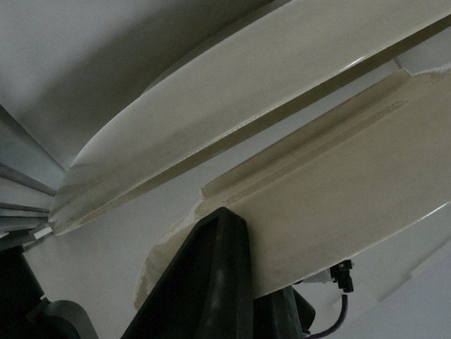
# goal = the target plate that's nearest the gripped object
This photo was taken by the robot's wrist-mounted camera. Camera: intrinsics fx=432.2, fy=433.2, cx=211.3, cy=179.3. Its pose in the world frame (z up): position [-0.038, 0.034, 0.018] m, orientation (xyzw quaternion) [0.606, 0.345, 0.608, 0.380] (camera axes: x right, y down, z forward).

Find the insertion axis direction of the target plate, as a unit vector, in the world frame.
[0.00, 0.00, -1.00]

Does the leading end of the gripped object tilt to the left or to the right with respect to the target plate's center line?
Left

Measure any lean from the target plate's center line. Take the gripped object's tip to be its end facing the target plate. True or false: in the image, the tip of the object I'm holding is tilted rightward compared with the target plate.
False

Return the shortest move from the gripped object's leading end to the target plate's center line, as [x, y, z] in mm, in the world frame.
[-14.2, -6.3, 0.0]

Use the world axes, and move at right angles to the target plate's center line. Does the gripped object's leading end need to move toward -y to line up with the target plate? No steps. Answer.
Yes

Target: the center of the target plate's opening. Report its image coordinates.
[278, 118]

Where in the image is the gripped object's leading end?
[295, 131]

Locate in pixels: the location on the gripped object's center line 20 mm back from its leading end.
[317, 169]

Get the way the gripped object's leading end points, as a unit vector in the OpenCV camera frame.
[-0.51, -0.86, -0.01]

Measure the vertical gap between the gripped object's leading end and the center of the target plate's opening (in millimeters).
8.7

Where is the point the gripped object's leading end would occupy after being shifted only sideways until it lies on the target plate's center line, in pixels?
[287, 136]

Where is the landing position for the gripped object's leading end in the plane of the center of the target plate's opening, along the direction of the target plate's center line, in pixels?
[286, 114]
